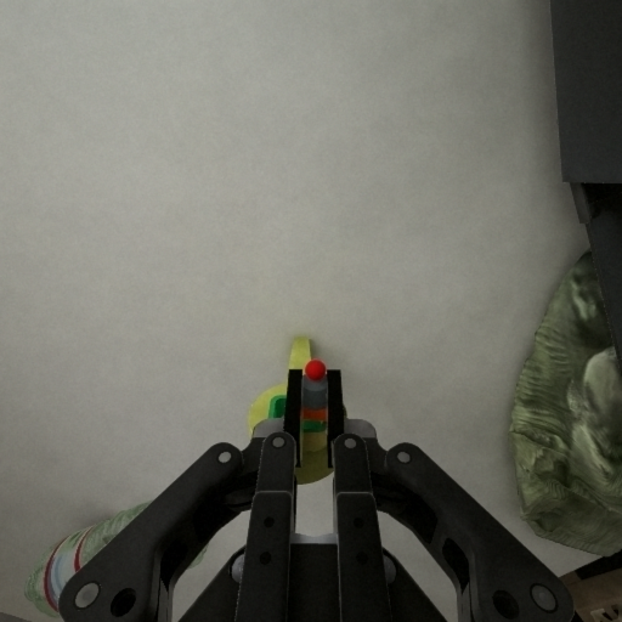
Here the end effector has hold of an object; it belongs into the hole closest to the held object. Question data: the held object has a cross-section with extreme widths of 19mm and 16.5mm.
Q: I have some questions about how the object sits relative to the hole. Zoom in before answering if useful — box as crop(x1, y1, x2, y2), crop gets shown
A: crop(250, 340, 390, 480)
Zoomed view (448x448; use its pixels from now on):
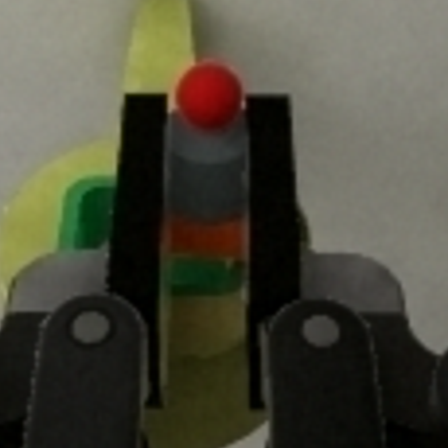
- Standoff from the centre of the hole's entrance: 0.22 cm
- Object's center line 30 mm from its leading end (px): (209, 73)

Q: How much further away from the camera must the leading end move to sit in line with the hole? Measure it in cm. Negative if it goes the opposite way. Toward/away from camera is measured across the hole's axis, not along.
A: +0.07

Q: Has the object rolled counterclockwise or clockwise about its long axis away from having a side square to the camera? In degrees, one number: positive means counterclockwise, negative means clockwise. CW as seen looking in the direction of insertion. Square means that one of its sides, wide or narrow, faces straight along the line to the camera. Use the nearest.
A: -6
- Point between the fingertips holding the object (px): (207, 150)

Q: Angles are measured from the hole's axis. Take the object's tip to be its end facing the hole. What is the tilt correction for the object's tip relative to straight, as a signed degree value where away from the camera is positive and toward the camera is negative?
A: -4°

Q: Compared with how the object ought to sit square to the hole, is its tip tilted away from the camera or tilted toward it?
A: Away from the camera
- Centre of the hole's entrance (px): (153, 232)
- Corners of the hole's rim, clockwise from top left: (81, 185), (228, 186), (232, 285), (68, 284)
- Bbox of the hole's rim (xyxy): [68, 185, 232, 285]
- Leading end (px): (210, 225)

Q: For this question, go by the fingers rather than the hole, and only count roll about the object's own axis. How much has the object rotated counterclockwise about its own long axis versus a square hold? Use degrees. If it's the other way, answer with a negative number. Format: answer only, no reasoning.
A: -6
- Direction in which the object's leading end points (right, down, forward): [0.01, 0.86, 0.52]

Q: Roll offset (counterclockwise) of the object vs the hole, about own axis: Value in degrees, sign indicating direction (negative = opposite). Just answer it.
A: -7

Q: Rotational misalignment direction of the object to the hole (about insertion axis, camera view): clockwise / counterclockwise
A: clockwise

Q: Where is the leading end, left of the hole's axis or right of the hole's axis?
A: Right

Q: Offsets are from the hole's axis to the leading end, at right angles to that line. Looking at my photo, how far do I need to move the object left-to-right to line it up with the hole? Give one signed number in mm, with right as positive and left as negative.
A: -8.9 mm
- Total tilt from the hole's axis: 4 deg
